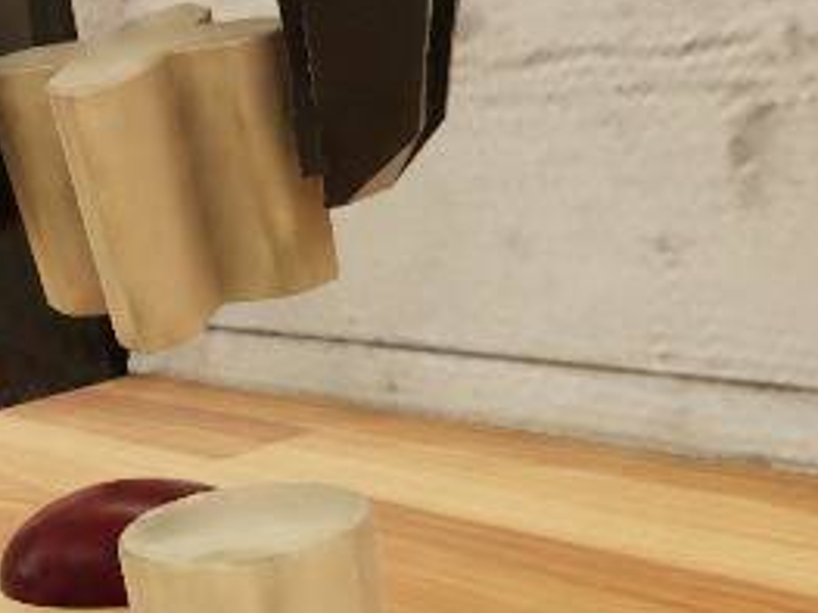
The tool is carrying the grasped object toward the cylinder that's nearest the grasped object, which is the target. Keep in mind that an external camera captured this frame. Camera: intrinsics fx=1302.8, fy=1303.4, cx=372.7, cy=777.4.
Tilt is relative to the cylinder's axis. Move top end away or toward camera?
away
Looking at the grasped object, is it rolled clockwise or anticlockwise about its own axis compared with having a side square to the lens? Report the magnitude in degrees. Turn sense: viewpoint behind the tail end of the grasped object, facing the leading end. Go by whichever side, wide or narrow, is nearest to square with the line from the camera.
anticlockwise, 25°
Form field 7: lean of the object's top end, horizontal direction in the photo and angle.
Left, 4°
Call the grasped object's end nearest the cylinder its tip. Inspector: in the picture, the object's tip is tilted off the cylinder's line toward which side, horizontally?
Right
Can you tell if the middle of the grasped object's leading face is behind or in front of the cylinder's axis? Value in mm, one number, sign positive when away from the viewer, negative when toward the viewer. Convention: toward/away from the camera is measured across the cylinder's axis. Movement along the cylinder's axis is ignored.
+9.8
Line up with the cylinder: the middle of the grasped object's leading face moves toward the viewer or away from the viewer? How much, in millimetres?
toward, 9.8 mm
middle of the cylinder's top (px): (245, 518)
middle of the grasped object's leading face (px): (191, 291)
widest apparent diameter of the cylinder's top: 258 px
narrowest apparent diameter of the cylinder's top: 77 px
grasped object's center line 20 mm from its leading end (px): (145, 93)
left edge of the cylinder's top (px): (115, 537)
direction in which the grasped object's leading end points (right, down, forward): [0.14, 0.75, 0.65]
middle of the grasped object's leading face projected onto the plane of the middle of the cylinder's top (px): (226, 495)
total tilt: 12°
